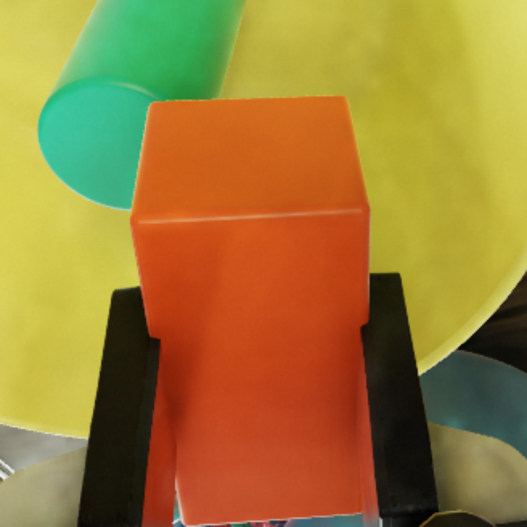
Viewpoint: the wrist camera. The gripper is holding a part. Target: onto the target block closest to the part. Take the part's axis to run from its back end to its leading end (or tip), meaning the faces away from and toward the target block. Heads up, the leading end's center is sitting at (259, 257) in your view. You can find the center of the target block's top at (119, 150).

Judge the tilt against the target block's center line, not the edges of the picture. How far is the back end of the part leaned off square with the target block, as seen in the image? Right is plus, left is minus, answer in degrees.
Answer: 6°
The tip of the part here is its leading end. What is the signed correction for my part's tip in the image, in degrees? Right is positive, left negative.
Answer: 6°
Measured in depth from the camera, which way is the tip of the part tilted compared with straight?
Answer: Away from the camera
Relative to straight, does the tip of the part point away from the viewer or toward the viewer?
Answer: away
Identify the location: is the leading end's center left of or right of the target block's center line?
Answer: Right
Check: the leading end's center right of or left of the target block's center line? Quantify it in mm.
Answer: Right, 27.1 mm
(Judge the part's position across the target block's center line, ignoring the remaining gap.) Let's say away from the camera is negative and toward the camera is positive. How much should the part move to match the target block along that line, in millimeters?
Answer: +0.8 mm
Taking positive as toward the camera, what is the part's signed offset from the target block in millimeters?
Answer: -0.8 mm
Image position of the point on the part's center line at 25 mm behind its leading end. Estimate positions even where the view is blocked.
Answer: (261, 366)
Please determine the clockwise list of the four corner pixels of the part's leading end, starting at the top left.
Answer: (147, 98), (347, 90), (347, 380), (189, 390)
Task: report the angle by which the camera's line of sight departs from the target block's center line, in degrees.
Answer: 41 degrees
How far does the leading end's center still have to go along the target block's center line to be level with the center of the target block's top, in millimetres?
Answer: 14.8 mm
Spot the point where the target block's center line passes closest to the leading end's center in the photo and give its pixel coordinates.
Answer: (96, 208)
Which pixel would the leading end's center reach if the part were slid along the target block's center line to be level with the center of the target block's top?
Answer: (270, 198)
